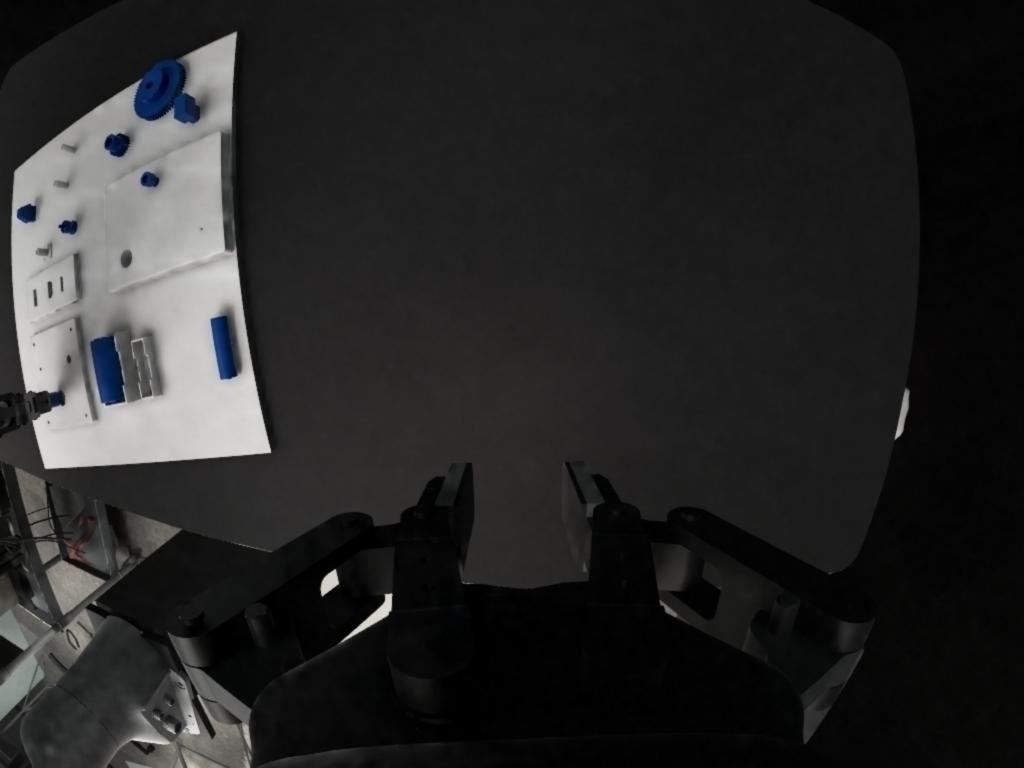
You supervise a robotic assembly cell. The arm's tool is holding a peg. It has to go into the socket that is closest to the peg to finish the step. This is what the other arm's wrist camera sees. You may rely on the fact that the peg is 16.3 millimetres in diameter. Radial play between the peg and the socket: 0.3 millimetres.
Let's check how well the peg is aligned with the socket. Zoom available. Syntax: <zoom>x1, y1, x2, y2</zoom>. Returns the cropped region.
<zoom>10, 340, 110, 440</zoom>
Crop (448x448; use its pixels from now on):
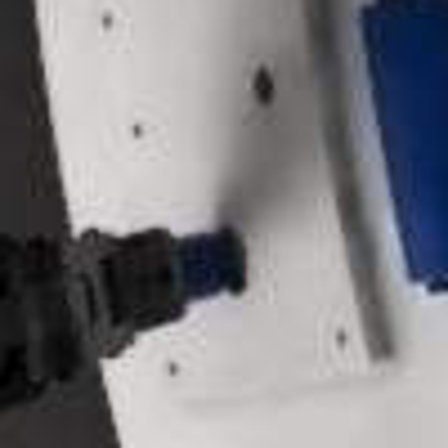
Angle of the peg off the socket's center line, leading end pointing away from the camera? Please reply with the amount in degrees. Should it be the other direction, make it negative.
15.1
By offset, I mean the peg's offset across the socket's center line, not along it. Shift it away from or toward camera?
Toward
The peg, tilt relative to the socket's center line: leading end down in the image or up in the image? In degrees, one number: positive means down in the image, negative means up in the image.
2.1
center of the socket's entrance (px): [230, 260]
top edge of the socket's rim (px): [222, 225]
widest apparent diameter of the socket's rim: 71 px
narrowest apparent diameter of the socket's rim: 33 px
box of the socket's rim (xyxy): [212, 225, 247, 295]
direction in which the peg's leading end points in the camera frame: [-0.26, -0.10, 0.96]
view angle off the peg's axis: 42.8°
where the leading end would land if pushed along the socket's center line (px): [216, 262]
